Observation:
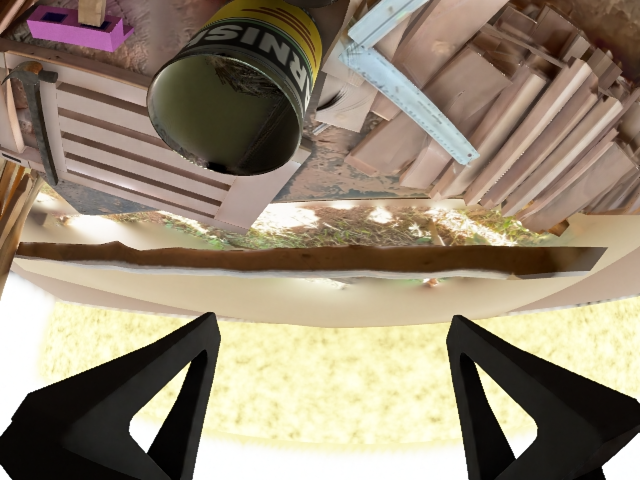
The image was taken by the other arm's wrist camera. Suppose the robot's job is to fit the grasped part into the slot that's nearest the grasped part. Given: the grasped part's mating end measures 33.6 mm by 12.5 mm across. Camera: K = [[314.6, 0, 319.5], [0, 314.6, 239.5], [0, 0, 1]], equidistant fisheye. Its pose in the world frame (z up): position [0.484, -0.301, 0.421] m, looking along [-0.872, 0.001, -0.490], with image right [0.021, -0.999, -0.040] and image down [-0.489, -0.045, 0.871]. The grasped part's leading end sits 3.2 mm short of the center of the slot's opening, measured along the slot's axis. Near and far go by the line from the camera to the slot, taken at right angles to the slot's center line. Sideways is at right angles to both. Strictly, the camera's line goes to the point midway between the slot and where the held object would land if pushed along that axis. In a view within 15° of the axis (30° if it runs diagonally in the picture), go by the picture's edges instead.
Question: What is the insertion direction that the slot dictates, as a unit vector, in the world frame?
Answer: [-0.86, 0.42, -0.30]

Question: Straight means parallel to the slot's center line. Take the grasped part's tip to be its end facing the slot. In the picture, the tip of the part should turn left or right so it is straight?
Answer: right

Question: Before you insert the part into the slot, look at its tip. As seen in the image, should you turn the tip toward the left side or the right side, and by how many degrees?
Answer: The right side, 7.7 degrees

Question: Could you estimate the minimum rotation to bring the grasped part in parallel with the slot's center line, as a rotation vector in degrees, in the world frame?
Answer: [-3, 2, 10]

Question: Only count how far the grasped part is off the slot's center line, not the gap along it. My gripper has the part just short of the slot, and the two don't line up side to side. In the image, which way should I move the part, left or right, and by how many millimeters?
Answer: Right, 5.6 mm

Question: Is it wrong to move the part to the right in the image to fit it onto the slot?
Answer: No

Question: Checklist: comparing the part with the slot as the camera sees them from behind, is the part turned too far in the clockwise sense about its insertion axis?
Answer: No

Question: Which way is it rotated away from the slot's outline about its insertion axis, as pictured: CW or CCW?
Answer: CCW

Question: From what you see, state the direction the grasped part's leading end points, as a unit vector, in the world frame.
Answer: [-0.76, 0.57, -0.30]

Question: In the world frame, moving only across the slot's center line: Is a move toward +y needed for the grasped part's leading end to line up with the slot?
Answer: no

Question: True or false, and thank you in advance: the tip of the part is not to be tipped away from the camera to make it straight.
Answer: True

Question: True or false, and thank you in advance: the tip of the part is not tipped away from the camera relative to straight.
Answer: False

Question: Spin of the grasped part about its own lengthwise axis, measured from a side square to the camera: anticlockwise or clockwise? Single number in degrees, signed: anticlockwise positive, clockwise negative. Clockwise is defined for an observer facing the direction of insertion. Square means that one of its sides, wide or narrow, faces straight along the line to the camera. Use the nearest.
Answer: -26.3

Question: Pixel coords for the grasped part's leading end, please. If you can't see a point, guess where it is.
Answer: x=91, y=21

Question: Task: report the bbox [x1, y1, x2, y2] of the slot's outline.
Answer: [82, 18, 109, 29]

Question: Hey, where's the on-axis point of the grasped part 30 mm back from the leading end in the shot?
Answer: x=91, y=6

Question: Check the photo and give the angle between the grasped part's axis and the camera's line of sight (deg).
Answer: 42.1 deg

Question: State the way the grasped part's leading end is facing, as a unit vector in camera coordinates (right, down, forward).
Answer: [-0.58, 0.08, 0.81]

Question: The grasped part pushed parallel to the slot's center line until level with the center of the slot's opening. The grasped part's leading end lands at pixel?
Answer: x=91, y=23
